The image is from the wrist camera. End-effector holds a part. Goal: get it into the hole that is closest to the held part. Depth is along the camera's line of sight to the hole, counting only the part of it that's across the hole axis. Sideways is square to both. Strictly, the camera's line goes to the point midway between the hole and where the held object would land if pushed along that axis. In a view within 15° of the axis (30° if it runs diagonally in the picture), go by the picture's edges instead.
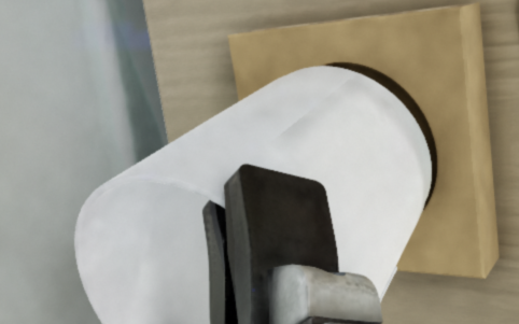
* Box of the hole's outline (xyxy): [271, 62, 437, 237]

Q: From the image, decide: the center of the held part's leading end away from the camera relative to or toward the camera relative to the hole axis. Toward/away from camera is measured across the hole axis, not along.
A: Toward

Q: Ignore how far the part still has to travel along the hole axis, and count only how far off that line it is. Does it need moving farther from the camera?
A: Yes.
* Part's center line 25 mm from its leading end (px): (305, 191)
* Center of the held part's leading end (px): (339, 156)

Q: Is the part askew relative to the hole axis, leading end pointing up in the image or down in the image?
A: Up

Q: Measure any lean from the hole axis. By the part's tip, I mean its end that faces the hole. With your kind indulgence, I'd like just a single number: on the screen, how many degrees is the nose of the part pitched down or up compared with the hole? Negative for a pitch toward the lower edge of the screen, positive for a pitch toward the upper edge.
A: +10°
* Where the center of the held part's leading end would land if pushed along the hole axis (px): (363, 141)
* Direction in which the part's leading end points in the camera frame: [0.43, -0.44, 0.78]
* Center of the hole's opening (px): (349, 153)
